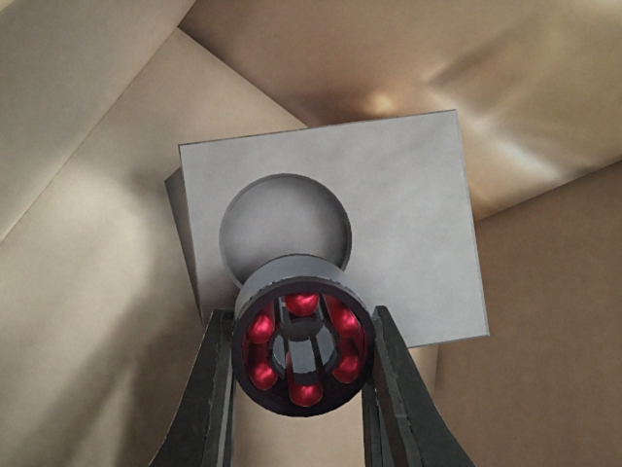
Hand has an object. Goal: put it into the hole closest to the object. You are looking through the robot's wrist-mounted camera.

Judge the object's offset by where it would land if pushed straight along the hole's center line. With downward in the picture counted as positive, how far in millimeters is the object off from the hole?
+20.7 mm
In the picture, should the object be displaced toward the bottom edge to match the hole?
No
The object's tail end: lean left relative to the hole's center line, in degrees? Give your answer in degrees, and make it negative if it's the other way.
-3
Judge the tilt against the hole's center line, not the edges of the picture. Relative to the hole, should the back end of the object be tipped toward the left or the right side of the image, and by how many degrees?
Toward the left side, 3 degrees
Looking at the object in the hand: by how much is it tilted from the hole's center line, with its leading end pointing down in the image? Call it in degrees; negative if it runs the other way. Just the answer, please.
-14
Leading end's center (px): (297, 312)
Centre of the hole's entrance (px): (285, 239)
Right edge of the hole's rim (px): (352, 239)
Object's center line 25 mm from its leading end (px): (305, 353)
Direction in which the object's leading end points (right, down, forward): [-0.10, -0.23, 0.97]
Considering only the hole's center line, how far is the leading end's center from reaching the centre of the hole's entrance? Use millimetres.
Hard to tell from nearly end-on: probably 0 to 13 mm. A look from the side would settle it.
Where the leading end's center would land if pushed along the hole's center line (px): (296, 308)
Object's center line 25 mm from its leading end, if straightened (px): (300, 328)
